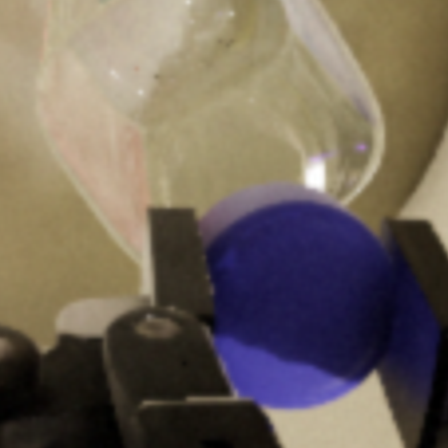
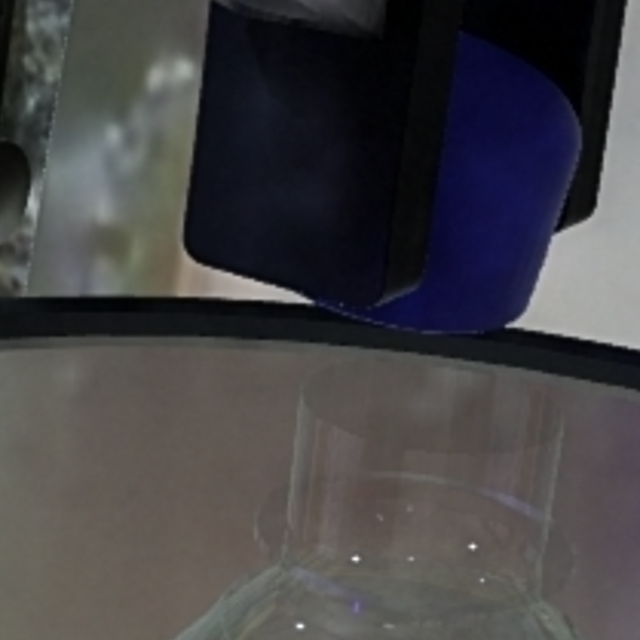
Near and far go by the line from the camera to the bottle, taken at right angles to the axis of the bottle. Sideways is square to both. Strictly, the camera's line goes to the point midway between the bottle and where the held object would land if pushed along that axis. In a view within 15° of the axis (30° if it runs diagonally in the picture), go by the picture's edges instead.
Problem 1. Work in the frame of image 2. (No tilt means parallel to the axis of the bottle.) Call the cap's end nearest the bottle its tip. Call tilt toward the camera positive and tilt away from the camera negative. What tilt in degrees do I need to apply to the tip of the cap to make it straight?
+5°
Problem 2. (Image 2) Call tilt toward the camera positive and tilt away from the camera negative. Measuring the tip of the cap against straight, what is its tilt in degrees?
-5°
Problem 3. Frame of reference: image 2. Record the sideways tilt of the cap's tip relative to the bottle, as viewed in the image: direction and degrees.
Left, 11°
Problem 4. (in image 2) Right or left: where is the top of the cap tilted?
right
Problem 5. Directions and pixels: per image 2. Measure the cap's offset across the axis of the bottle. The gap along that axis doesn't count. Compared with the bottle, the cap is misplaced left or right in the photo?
Left
